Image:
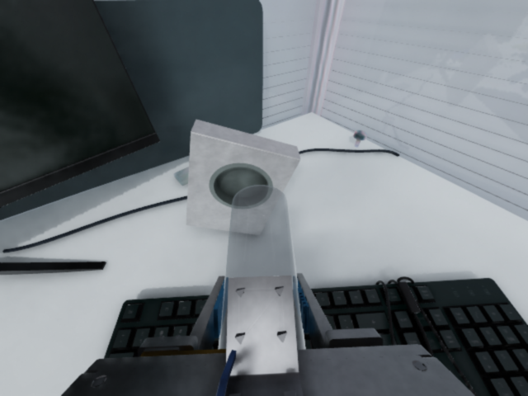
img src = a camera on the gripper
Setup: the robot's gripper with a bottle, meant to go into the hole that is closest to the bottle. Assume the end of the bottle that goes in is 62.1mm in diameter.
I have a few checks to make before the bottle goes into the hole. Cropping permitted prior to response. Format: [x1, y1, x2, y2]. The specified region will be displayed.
[220, 140, 370, 290]
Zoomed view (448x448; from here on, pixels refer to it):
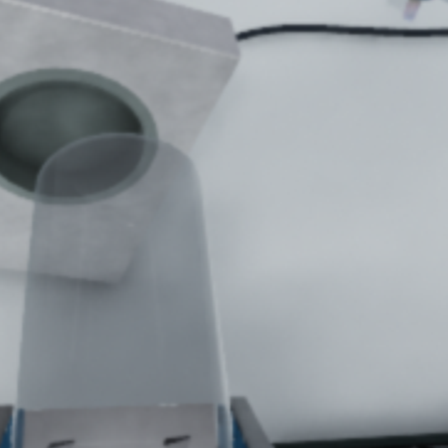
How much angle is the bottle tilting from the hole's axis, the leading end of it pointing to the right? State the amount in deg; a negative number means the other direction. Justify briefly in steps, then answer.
Leading end at (118, 179)
50 mm back along its center line: (120, 299)
If it were straight, that would be at (122, 292)
The difference has a component of 1.5 px to the left
At about 3.04 px/mm, that's 1.5 / 3.04 = 0.5 mm
Its rear end leans asin(0.5 / 50) = 1° that way, so its leading end points to the right
So: 1
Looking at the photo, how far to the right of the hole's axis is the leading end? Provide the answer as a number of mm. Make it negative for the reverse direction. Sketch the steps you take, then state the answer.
Leading end at (118, 179), hole at (63, 144)
Gap along the axis ≈ 14.0 mm
Pushed straight in, it lands at (117, 153)
Its miss has a component of 54.3 px to the right
Scale that way ≈ 2.54 px/mm
Offset = 54.3 / 2.54 = 21.4 mm
So: 21.4
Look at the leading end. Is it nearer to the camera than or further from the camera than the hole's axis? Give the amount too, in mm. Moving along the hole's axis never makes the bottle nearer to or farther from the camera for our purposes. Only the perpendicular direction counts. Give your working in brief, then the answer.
Leading end at (118, 179), hole at (63, 144)
Gap along the axis ≈ 14.0 mm
Pushed straight in, it lands at (117, 153)
Its miss has a component of 8.5 px further from the camera
Scale that way ≈ 1.8 px/mm
Offset = 8.5 / 1.8 = 4.7 mm
So: 4.7 mm further
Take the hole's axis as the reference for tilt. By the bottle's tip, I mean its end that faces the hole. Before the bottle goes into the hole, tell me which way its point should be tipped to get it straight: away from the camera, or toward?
Away
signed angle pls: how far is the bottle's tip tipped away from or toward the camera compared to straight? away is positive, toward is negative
-6°
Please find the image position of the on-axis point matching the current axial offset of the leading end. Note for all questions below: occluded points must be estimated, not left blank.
(62, 170)
